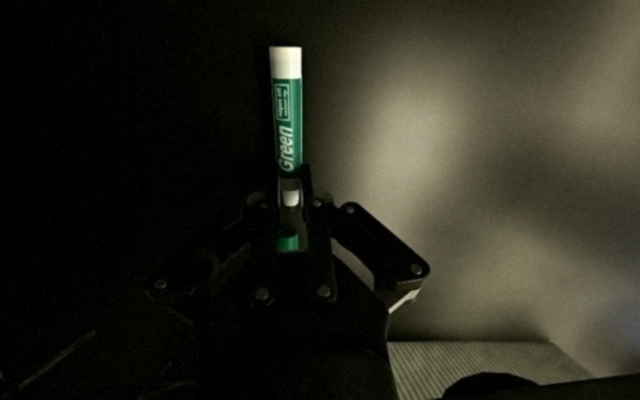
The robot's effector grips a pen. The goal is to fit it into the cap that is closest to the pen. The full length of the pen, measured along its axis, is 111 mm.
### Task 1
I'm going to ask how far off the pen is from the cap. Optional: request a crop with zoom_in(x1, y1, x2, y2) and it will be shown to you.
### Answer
zoom_in(240, 140, 340, 240)
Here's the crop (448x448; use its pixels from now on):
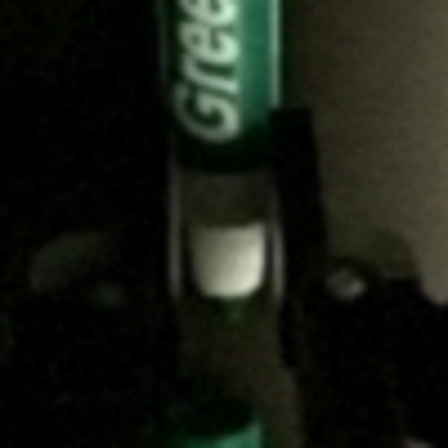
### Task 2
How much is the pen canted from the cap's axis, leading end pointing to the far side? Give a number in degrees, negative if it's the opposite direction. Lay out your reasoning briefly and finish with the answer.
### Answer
If it were straight, the pen would be seen about 64° from end-on
It's seen about 60° from end-on
Its back end leans 64 - 60 = 4° to the near side, so its leading end points to the far side
So: 4
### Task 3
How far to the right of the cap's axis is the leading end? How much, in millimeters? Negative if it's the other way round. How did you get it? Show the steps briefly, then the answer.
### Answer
Leading end at (229,317), cap at (210,415)
Gap along the axis ≈ 17.4 mm
Pushed straight in, it lands at (230,406)
Its miss has a component of 20.1 px right
Scale that way ≈ 5.73 px/mm
Offset = 20.1 / 5.73 = 3.5 mm
So: 3.5
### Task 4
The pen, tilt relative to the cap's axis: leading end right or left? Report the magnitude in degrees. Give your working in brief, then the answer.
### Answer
Leading end at (229,317)
50 mm back along its center line: (219,35)
If it were straight, that would be at (225,28)
The difference has a component of 6.6 px left
At about 6.51 px/mm, that's 6.6 / 6.51 = 1.0 mm
Its back end leans asin(1.0 / 50) = 1° that way, so its leading end points right
So: 1 degree right
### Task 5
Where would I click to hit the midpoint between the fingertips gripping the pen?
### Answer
(223,155)
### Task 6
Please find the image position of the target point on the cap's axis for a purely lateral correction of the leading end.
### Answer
(209,326)
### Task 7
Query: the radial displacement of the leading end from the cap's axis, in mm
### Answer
4.7
